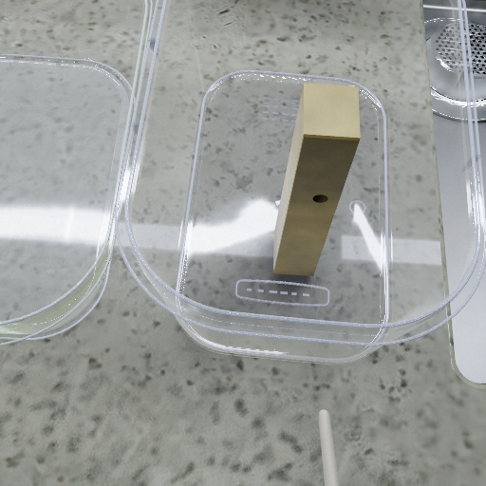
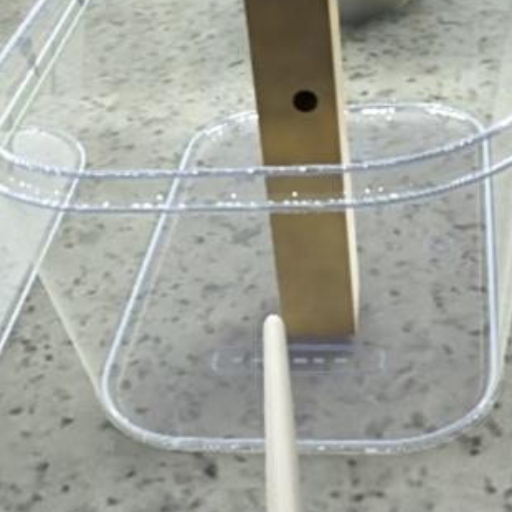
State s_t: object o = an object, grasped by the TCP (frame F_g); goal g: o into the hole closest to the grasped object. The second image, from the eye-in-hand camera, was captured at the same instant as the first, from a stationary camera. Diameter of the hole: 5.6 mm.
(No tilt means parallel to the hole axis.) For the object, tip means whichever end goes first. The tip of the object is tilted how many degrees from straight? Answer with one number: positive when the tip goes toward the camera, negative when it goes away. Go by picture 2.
+4°
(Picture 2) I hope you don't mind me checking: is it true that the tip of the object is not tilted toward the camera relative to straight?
No
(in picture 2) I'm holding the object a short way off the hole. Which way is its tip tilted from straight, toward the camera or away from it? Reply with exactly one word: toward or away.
toward
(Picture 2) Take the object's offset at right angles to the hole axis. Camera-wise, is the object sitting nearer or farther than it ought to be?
nearer
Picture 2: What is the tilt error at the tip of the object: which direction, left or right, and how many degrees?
Left, 8°
